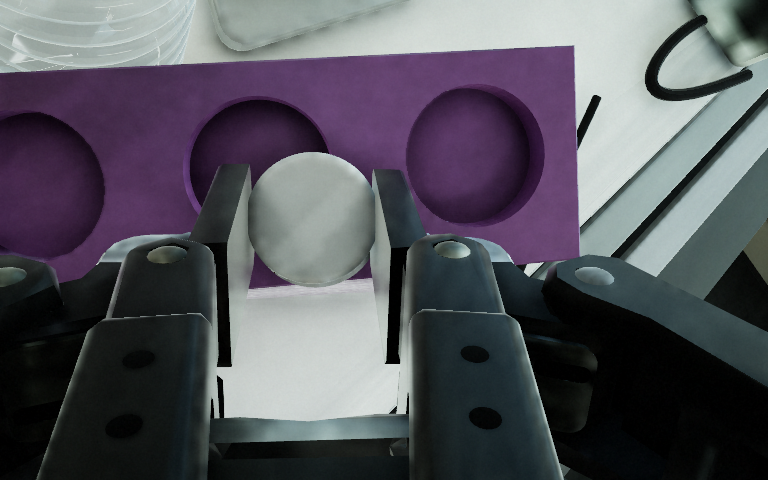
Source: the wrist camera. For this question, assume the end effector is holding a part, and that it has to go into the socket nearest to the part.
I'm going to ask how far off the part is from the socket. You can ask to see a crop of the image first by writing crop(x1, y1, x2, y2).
crop(90, 0, 550, 460)
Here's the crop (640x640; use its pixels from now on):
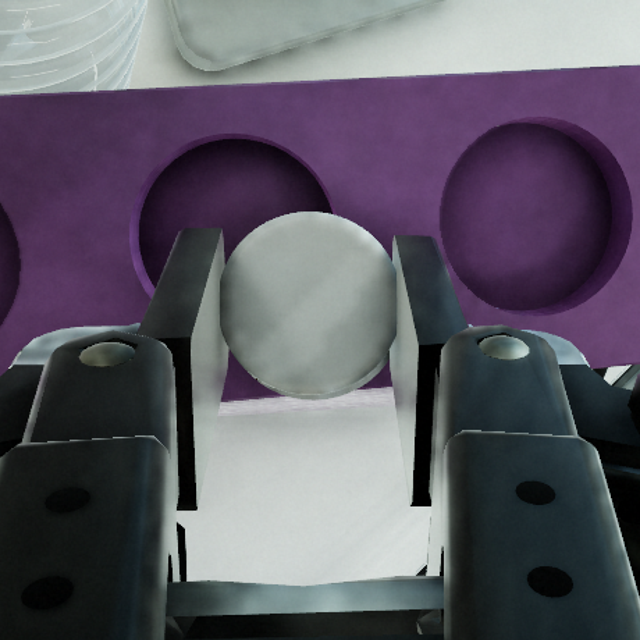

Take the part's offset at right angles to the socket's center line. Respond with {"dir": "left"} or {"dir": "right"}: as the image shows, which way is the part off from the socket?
{"dir": "right"}

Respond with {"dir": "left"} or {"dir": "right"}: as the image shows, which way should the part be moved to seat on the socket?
{"dir": "left"}

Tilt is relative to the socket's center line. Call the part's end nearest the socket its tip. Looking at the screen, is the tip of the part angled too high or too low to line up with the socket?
Too low

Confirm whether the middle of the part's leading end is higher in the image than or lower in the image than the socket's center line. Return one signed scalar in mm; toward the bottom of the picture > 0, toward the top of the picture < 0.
10.9

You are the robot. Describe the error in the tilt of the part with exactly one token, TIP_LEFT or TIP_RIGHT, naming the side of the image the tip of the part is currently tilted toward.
TIP_RIGHT

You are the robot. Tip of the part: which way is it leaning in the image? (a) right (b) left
a
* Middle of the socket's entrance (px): [236, 238]
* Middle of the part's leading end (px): [314, 311]
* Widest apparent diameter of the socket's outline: 212 px
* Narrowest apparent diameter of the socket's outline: 206 px
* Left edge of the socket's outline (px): [129, 238]
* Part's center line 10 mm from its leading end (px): [311, 305]
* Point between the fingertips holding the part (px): [311, 299]

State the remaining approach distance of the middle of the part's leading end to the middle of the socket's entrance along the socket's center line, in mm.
Can't tell exactly from nearly end-on: about 2 to 18 mm. A look from the side would help.
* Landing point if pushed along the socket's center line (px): [312, 306]
